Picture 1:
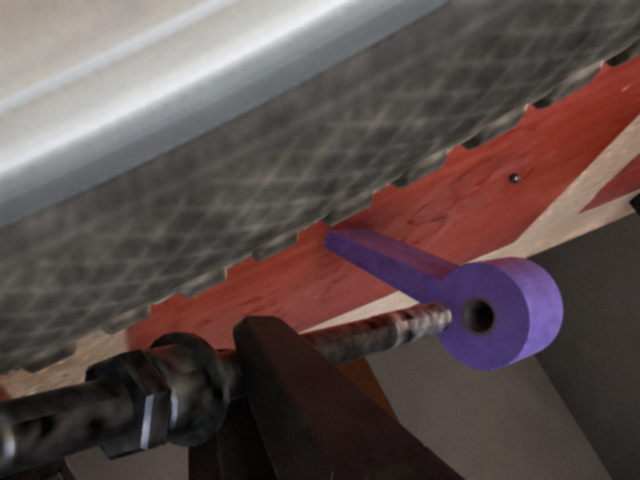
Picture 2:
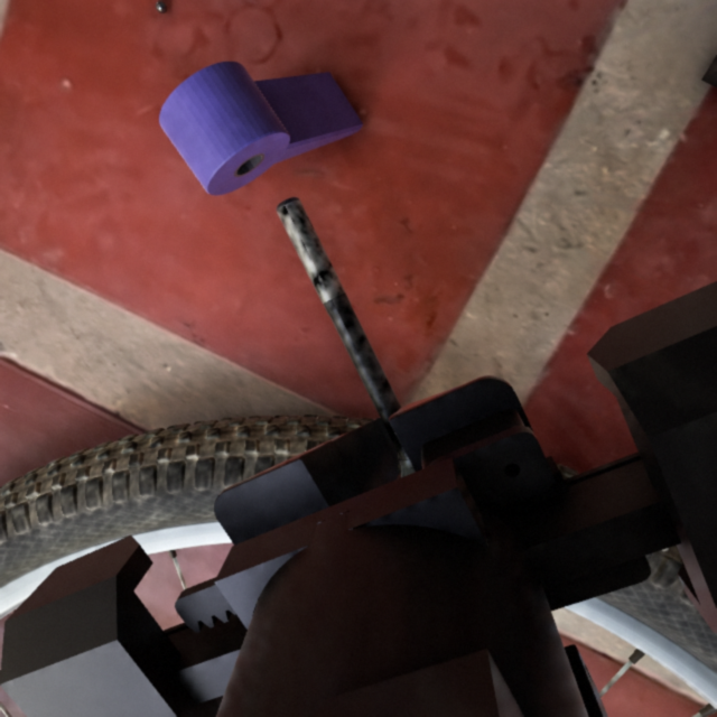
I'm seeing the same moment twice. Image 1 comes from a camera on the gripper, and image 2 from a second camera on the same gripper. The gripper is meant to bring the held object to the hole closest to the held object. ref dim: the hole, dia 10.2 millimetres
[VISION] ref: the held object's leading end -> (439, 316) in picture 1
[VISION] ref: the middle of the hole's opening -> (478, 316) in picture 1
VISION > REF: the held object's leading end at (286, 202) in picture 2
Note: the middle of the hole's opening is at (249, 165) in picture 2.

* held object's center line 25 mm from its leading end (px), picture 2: (318, 266)
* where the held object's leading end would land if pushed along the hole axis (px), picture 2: (259, 162)
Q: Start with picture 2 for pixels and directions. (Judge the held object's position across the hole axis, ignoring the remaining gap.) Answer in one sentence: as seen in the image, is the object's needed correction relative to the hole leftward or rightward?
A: Its needed correction is leftward.
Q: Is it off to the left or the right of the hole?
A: right
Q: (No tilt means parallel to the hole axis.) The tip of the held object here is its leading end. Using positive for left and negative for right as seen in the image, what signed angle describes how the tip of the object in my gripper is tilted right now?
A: -8°
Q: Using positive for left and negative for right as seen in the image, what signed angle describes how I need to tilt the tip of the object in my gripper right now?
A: 8°
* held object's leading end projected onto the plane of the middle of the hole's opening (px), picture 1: (465, 309)
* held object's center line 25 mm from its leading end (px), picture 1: (403, 326)
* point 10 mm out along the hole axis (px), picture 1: (463, 320)
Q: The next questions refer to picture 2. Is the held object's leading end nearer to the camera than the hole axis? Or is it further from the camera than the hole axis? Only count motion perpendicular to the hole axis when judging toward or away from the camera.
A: further
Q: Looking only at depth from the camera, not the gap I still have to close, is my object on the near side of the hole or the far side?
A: It's on the far side.
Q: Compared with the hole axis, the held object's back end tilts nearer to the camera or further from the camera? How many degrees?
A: 2° nearer
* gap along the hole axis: 16 mm
